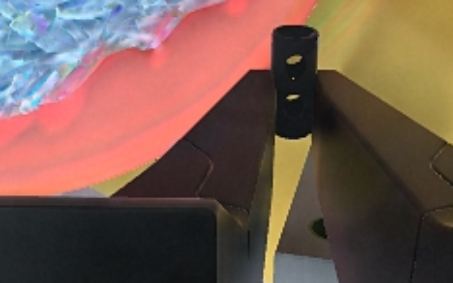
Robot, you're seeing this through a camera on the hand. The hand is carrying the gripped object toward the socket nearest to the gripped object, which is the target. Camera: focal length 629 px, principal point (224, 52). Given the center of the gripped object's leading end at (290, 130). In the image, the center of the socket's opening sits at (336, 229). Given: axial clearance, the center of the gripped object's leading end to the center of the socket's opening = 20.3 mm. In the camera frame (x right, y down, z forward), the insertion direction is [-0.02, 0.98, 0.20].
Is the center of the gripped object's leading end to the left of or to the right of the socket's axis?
left

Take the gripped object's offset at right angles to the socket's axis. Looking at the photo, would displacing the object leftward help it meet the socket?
No

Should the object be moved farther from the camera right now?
Yes

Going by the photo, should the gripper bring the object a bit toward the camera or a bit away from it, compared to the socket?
A bit away from the camera, 5 mm.

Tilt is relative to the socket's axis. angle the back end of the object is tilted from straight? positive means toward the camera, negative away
+10°

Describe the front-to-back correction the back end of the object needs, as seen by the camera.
Leaning away from the camera

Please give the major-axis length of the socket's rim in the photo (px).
50

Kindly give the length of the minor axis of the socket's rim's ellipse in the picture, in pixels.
23

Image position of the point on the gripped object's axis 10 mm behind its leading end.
(293, 78)

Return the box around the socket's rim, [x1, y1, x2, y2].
[311, 217, 361, 241]

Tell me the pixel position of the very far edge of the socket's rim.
(336, 217)

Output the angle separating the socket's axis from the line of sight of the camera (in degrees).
64

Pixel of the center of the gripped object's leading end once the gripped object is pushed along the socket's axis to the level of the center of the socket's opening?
(286, 235)
